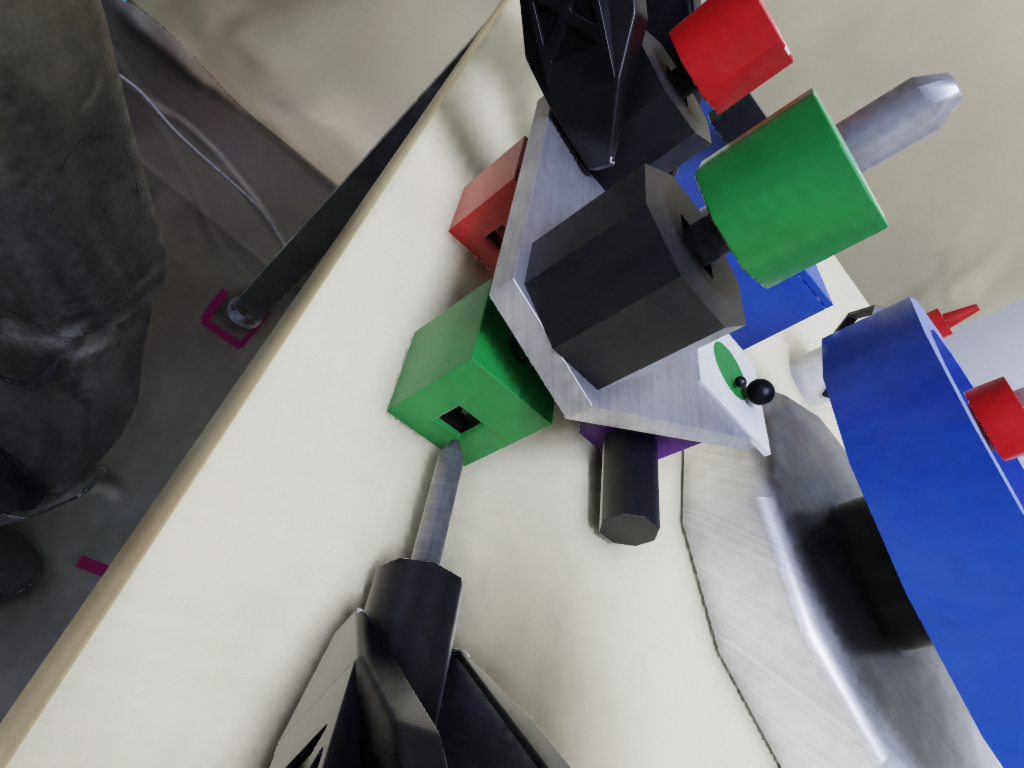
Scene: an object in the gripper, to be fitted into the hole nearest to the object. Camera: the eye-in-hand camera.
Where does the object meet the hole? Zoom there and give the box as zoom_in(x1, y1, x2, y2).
zoom_in(330, 390, 560, 620)
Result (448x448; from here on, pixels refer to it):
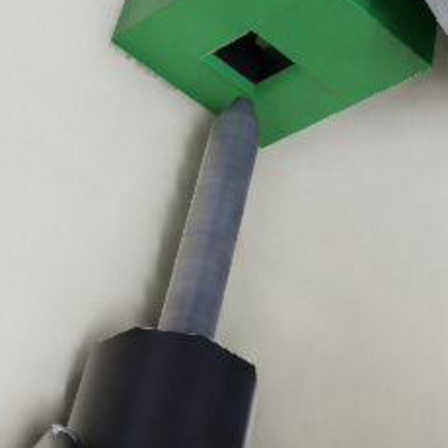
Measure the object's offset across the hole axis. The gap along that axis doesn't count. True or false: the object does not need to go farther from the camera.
True
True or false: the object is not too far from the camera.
False
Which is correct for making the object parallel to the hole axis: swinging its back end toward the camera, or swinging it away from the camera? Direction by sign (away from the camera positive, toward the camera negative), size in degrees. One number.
0
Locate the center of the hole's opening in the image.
(252, 62)
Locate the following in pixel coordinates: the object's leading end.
(244, 100)
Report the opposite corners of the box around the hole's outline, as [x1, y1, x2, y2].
[209, 33, 295, 89]
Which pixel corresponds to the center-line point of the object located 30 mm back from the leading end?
(175, 375)
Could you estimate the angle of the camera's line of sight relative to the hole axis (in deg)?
51 deg
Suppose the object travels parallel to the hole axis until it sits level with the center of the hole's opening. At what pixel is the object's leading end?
(249, 80)
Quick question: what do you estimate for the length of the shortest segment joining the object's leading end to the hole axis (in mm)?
3.0 mm
